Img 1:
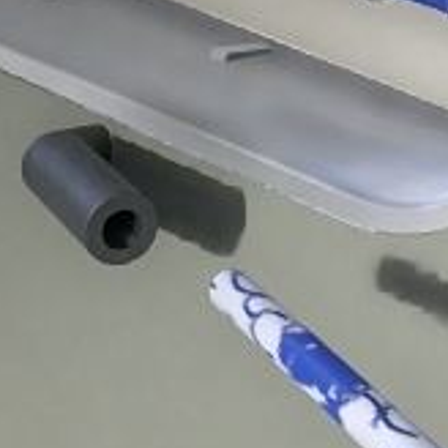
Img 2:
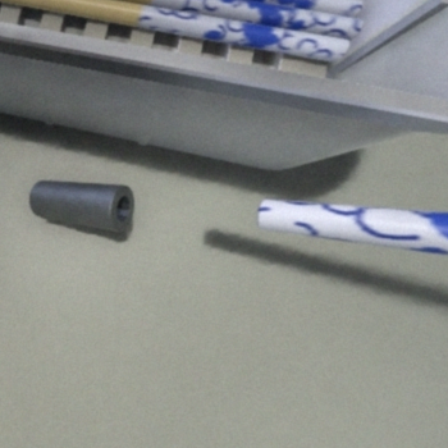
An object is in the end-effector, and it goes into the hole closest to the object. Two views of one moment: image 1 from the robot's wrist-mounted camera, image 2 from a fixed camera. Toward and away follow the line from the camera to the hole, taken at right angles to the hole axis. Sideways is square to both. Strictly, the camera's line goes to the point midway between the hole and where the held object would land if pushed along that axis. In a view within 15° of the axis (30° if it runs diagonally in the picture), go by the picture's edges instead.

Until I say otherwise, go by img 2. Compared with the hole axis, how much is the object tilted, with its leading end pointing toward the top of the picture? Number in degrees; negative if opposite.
0
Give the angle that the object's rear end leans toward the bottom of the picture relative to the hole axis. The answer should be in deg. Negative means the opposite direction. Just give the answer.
0
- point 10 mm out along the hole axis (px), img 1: (144, 251)
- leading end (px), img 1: (226, 286)
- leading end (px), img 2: (258, 213)
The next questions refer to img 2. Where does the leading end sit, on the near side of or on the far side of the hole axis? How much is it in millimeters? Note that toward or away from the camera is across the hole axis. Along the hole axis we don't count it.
far side, 4.9 mm
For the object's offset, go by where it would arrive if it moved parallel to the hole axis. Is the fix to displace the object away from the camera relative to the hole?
No
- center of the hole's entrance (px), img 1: (122, 229)
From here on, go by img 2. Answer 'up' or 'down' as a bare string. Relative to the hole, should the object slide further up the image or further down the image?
down
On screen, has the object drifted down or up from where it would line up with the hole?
Up
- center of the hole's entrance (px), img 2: (123, 208)
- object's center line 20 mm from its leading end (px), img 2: (389, 227)
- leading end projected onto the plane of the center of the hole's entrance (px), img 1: (148, 213)
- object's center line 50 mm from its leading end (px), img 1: (387, 435)
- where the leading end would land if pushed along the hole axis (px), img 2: (132, 200)
